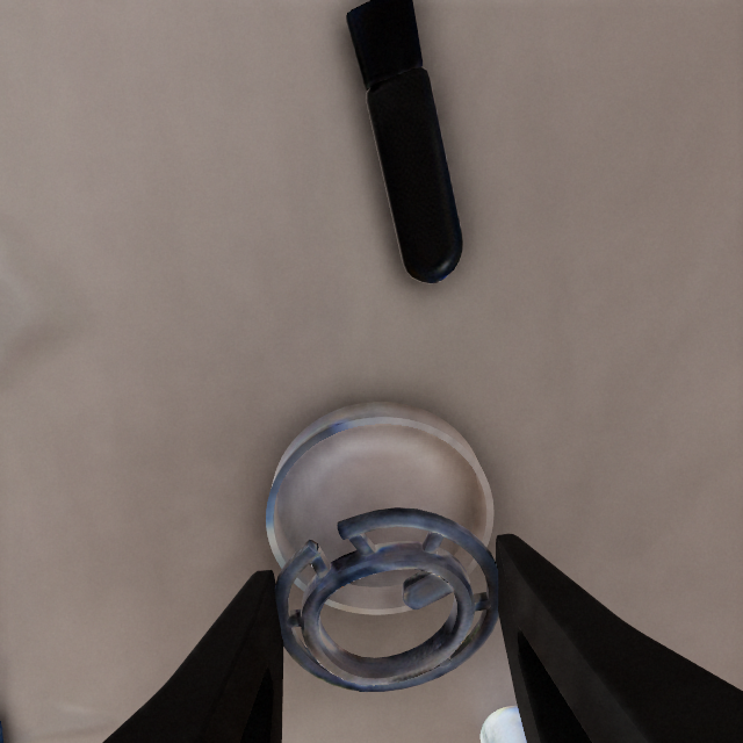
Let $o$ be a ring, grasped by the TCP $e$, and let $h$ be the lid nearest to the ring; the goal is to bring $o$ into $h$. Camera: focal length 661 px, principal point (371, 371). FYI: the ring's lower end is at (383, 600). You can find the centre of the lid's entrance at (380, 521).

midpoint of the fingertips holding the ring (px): (386, 580)
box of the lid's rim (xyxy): [273, 424, 486, 609]
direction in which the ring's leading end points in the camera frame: [-0.05, -0.44, 0.90]
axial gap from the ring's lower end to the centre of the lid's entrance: 27 mm
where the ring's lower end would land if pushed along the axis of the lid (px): (376, 514)

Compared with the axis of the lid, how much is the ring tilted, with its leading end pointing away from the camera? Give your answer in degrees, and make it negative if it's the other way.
-7

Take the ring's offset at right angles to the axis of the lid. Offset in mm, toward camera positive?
2 mm

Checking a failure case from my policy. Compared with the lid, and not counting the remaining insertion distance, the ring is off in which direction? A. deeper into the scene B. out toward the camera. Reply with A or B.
B
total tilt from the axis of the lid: 7°
